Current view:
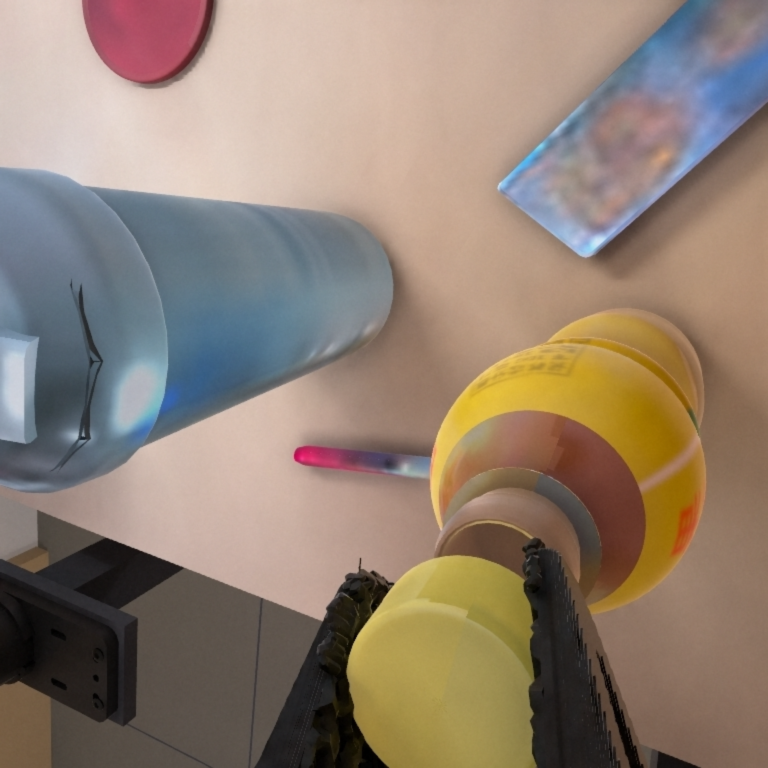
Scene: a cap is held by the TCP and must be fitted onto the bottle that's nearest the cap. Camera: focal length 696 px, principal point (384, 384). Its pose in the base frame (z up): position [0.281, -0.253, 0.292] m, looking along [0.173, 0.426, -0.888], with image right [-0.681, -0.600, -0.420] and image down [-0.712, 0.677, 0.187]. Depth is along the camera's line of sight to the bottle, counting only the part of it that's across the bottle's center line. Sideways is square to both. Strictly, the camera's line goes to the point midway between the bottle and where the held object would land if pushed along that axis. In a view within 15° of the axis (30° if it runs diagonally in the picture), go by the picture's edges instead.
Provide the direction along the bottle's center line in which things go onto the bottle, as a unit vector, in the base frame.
[0.00, 0.00, -1.00]
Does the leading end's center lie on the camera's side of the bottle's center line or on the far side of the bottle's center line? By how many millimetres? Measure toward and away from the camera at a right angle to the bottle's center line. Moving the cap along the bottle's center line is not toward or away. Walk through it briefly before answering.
Leading end at (469, 645), bottle at (496, 579)
Gap along the axis ≈ 18.3 mm
Pushed straight on, it lands at (500, 593)
Its miss has a component of 9.0 px away from the camera
Scale that way ≈ 4.71 px/mm
Offset = 9.0 / 4.71 = 1.9 mm
Answer: Far side, 1.9 mm
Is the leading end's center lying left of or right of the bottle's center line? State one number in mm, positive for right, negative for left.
+2.0
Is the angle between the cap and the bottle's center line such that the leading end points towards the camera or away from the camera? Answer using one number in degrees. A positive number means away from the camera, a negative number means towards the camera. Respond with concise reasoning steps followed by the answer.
If it were straight, the cap would be seen about 36° from end-on
It's seen about 32° from end-on
Its tail end leans 36 - 32 = 4° towards the camera, so its leading end points away from the camera
Answer: +4
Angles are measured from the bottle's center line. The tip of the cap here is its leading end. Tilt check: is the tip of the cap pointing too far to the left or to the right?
left
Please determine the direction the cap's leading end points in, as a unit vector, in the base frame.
[0.02, 0.08, -1.00]
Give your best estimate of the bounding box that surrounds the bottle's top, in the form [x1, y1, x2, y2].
[432, 514, 565, 643]
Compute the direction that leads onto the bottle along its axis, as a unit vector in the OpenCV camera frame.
[0.42, -0.19, 0.89]
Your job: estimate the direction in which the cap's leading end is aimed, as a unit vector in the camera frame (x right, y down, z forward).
[0.36, -0.14, 0.92]
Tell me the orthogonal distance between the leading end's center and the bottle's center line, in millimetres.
2.8 mm
